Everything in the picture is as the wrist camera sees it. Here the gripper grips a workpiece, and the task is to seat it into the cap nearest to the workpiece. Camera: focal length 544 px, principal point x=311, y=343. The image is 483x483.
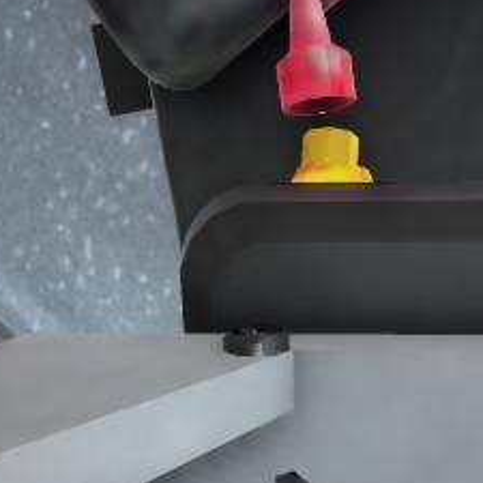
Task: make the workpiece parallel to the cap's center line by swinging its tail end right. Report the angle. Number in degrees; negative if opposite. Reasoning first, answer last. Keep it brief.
Leading end at x=330, y=137
10 mm back along its center line: x=328, y=174
If it were straight, that would be at x=334, y=175
The difference has a component of 6.0 px left
At about 3.58 px/mm, that's 6.0 / 3.58 = 1.7 mm
Its tail end leans asin(1.7 / 10) = 10° that way, so its leading end points right
=> 10
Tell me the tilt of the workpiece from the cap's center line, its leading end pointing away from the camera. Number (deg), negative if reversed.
11
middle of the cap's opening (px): x=318, y=105
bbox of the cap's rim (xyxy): [288, 96, 350, 113]
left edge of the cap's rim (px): x=287, y=109
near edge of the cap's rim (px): x=317, y=97
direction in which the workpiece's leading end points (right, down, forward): [0.05, -1.00, -0.01]
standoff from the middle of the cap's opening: 8.2 mm
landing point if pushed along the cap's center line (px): x=327, y=106
